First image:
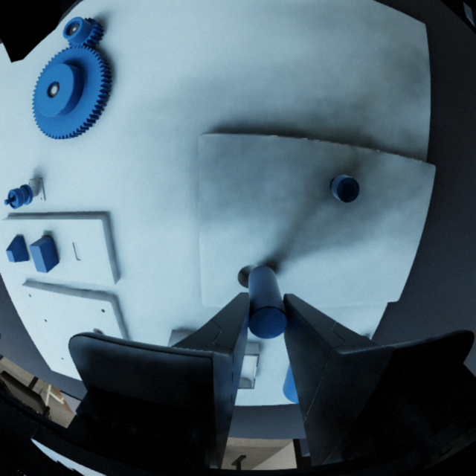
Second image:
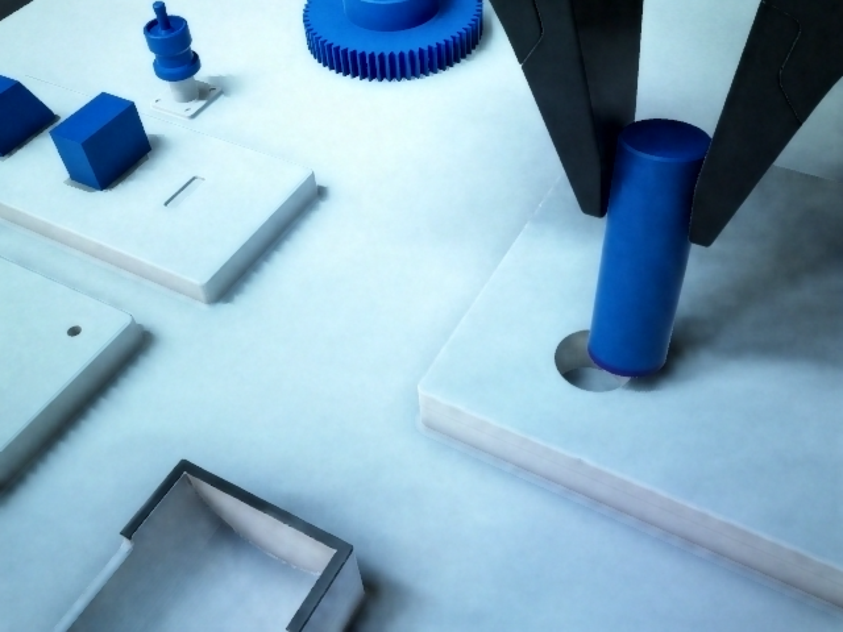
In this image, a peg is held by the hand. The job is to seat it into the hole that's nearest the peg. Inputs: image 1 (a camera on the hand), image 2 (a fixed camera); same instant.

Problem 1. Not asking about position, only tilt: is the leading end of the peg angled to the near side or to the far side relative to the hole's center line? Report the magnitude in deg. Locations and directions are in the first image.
10° to the far side

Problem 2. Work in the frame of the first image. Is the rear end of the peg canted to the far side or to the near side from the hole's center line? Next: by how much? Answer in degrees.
10° to the near side

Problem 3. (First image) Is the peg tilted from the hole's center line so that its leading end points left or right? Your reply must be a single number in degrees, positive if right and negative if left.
1

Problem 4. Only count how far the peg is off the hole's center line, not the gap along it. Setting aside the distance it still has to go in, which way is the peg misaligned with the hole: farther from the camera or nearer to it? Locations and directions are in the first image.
Nearer
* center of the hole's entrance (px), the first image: (251, 277)
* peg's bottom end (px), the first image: (262, 278)
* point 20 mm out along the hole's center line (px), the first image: (253, 297)
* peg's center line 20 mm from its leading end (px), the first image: (264, 292)
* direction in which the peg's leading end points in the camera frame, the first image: [0.04, -0.22, 0.98]
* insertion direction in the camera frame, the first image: [0.00, -0.39, 0.92]
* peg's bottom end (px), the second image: (626, 353)
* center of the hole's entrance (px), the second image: (594, 359)
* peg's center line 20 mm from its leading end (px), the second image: (640, 275)
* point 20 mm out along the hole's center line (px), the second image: (605, 295)
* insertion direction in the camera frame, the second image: [0.05, 0.66, 0.75]
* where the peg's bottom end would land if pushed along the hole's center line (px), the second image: (623, 363)
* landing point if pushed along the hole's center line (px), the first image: (261, 275)
